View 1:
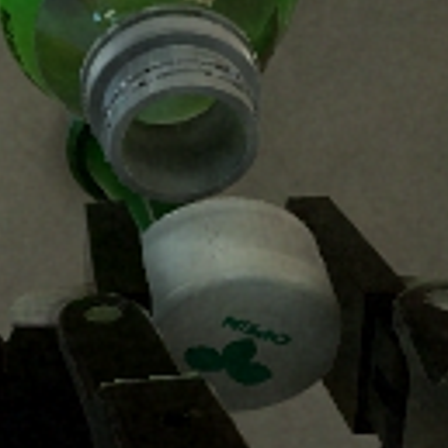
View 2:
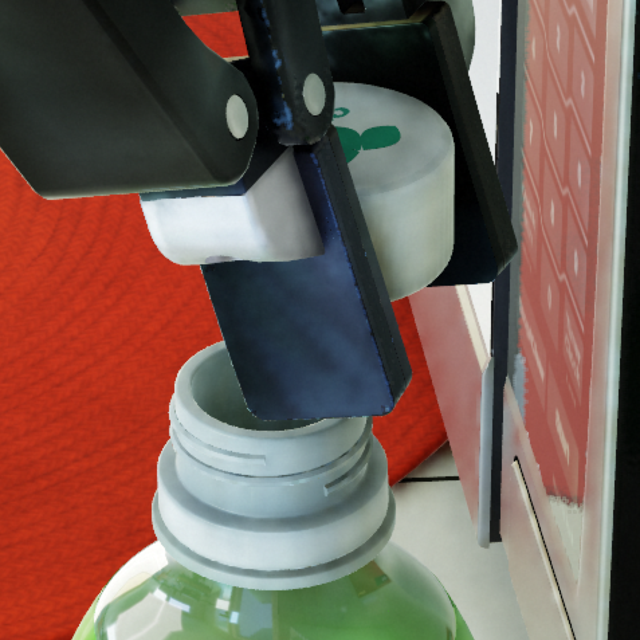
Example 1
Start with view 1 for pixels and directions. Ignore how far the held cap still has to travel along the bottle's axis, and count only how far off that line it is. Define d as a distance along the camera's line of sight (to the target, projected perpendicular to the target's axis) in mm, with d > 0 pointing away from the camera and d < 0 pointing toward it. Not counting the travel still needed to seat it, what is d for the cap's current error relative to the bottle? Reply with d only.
8.5
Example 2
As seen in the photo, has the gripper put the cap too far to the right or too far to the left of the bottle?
It has put it too far to the right.
